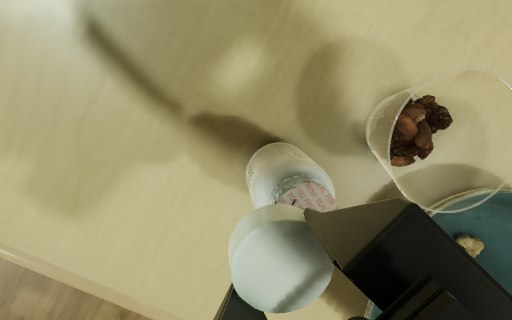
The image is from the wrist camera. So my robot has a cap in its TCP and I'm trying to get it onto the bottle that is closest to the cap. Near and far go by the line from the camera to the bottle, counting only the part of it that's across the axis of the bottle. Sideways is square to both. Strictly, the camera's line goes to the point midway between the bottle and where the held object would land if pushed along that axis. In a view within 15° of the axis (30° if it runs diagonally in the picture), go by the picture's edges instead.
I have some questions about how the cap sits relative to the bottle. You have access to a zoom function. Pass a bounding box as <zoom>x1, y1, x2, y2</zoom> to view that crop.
<zoom>100, 60, 360, 320</zoom>
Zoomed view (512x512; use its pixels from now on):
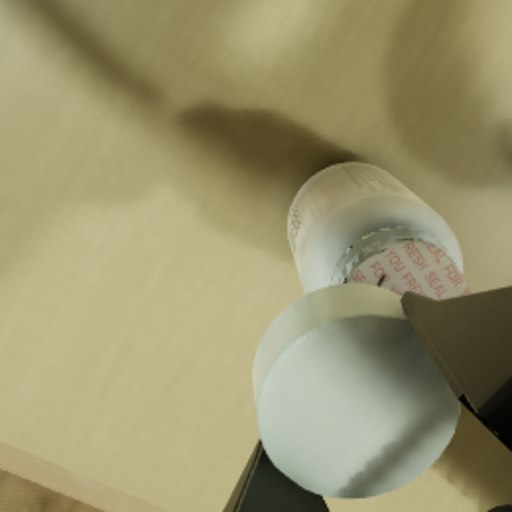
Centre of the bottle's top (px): (408, 309)
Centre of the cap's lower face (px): (346, 370)
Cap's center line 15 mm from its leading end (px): (359, 406)
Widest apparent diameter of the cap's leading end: 188 px
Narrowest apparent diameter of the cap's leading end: 166 px
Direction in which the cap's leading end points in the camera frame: [-0.12, -0.24, 0.96]
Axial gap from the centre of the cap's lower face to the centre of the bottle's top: 23 mm
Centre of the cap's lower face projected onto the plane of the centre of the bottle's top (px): (332, 329)
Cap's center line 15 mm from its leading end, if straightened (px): (359, 405)
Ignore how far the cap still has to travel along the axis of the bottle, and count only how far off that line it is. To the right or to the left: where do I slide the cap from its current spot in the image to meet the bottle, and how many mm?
To the right, 21 mm
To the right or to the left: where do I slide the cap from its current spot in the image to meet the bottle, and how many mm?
To the right, 21 mm
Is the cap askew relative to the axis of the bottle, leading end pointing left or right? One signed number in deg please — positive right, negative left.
0
